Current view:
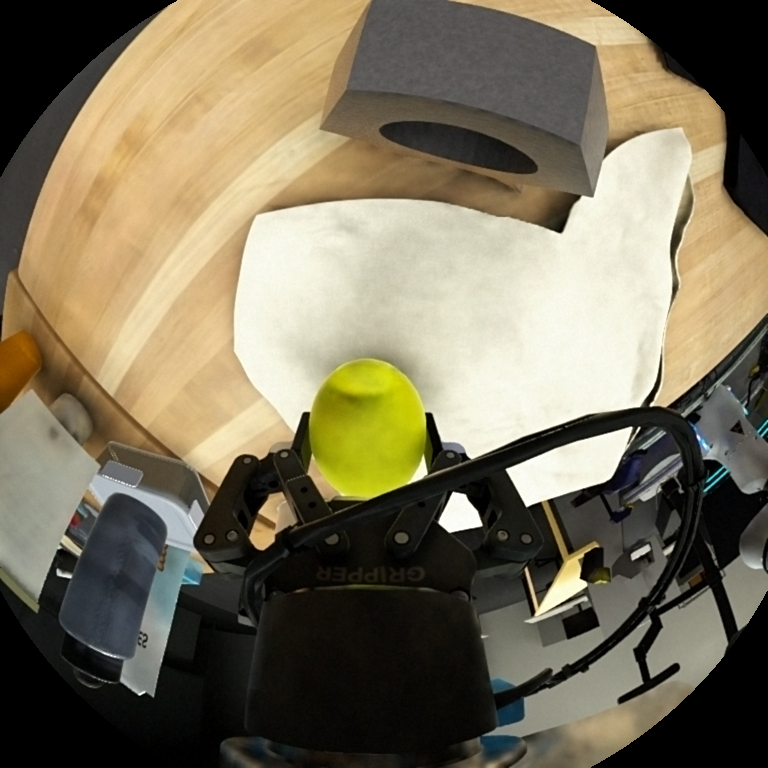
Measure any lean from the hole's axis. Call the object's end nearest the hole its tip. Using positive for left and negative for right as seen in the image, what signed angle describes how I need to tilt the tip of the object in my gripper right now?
-9°

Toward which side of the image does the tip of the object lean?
Left

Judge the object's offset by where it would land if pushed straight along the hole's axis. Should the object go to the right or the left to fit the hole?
It should go to the right.

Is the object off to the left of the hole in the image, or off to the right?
It's off to the left.

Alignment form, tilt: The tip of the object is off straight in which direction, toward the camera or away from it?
The tip is off straight by 7° toward the camera.

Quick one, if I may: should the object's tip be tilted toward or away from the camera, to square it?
Away

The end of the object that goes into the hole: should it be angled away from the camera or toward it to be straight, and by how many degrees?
Away from the camera, 7°
